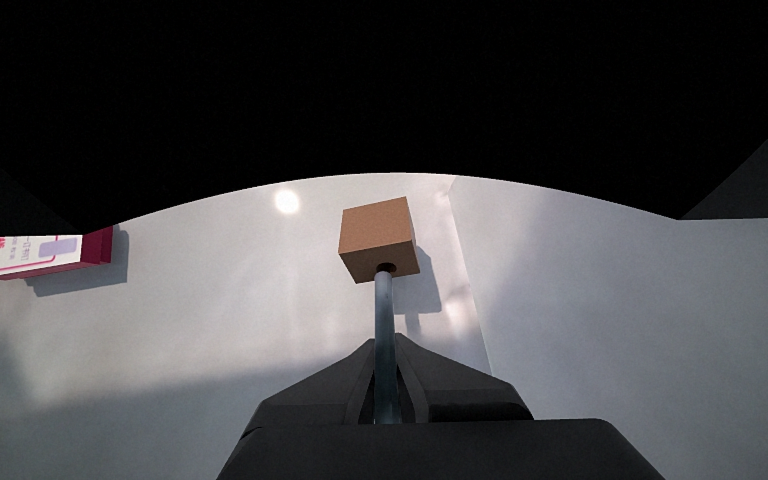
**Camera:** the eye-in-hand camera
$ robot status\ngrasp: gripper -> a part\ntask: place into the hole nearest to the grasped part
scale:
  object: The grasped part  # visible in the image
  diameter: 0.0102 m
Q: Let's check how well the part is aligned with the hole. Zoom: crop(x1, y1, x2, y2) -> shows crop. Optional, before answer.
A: crop(340, 240, 440, 340)
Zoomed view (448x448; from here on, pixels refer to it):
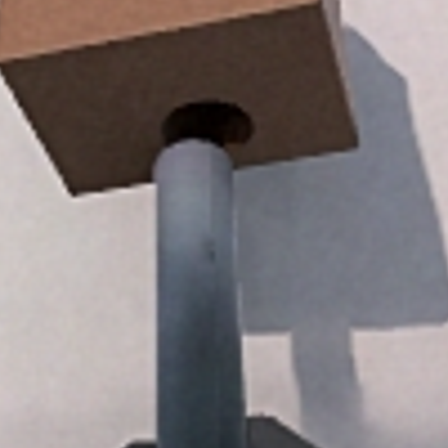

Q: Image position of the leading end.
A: (193, 161)

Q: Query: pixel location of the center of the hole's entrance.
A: (207, 129)

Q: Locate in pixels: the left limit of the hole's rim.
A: (160, 131)

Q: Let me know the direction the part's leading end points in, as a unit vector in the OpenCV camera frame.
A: [-0.02, -0.71, 0.71]

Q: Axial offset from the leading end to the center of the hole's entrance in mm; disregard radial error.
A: 1.2 mm

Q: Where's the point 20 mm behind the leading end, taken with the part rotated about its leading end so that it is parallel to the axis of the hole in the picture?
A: (197, 297)

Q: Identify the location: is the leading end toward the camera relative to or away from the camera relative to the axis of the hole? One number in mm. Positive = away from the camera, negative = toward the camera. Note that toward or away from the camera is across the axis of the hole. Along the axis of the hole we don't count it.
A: 5.2

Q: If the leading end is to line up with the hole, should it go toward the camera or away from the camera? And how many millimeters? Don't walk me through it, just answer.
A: Toward, 5.2 mm

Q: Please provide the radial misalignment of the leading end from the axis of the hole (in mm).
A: 5.6 mm
